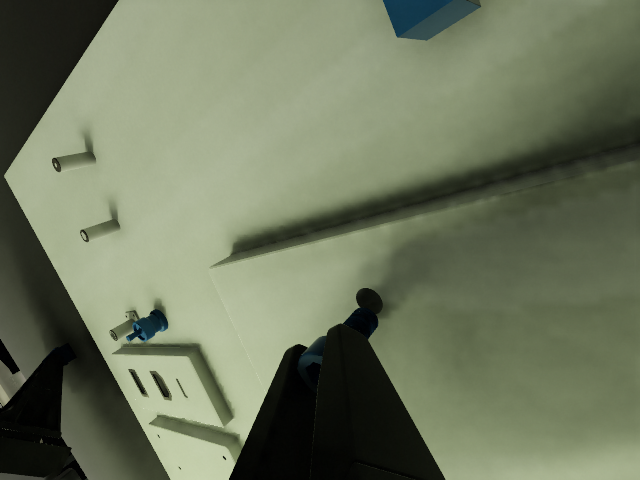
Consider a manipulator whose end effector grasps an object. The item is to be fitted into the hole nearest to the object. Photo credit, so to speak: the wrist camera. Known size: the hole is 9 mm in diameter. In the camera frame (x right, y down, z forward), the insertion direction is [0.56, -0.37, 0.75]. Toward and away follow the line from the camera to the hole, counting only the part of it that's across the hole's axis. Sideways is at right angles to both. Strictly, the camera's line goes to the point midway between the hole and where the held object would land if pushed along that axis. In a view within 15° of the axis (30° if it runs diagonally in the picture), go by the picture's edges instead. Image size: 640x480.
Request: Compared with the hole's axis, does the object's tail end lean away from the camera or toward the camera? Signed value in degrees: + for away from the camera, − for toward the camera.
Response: -5
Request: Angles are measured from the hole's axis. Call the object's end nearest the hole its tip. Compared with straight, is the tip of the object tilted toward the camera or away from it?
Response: The tip is tilted 5° away from the camera.
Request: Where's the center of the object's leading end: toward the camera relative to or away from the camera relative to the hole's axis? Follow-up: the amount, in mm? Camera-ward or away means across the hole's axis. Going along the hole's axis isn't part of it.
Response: Away, 2.9 mm
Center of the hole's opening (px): (369, 301)
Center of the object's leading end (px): (366, 318)
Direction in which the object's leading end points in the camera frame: [0.51, -0.32, 0.80]
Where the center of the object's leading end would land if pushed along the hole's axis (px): (371, 312)
